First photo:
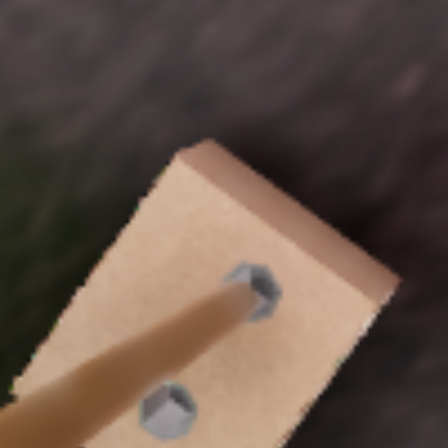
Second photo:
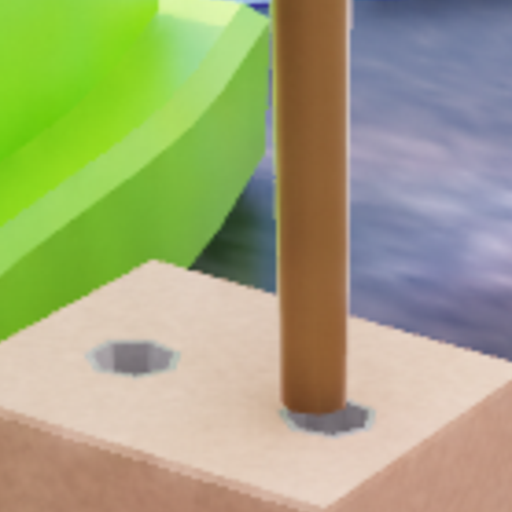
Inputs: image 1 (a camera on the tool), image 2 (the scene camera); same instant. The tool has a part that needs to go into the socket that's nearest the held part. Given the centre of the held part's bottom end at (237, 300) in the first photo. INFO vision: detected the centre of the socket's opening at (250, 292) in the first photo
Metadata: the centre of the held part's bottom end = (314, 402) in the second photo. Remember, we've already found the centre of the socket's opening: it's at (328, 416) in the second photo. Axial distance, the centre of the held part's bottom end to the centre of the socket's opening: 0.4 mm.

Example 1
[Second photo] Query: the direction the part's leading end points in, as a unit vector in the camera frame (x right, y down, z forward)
[-0.05, 0.89, 0.46]
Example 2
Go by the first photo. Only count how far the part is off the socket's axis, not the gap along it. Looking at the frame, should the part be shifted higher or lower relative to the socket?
Higher
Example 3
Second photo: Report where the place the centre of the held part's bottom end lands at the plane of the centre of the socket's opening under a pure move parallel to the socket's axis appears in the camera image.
(314, 407)
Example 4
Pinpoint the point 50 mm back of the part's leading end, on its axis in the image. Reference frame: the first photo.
(118, 378)
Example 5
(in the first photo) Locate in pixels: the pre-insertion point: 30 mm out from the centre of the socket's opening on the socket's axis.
(204, 328)
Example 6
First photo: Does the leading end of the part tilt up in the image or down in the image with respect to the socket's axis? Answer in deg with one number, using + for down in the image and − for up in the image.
-1
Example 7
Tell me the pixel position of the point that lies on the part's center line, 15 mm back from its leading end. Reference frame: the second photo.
(313, 186)
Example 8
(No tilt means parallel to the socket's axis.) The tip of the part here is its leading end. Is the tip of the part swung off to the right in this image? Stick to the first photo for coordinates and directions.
Yes.
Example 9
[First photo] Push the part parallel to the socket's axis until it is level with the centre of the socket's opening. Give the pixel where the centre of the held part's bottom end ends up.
(238, 300)
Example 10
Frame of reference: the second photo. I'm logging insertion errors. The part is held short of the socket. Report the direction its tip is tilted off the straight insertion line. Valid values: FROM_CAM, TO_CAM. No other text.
TO_CAM
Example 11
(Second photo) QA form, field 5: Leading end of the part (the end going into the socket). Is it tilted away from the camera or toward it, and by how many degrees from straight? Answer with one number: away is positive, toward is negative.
-4°
